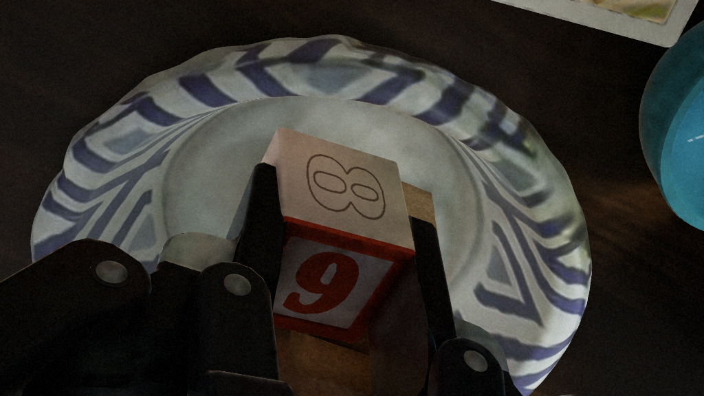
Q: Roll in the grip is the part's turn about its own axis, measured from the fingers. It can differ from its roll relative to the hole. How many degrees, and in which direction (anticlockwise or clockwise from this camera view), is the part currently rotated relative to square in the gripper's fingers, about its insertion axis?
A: 8°, anticlockwise
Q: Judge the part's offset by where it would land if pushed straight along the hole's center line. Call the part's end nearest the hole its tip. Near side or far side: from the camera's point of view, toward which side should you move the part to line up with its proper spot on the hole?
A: Near side
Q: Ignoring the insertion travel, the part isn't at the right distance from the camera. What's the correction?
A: Bring it closer to the camera.
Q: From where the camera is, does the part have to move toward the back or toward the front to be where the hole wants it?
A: front
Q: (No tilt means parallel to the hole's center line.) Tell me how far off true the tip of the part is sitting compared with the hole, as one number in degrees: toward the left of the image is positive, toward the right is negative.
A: 2°
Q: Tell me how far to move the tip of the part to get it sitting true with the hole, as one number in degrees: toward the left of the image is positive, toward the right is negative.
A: -2°
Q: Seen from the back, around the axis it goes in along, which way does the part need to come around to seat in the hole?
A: Clockwise
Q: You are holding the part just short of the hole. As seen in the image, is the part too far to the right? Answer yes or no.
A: No
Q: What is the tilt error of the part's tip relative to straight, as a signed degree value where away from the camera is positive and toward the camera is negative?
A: +5°
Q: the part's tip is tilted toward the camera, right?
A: no
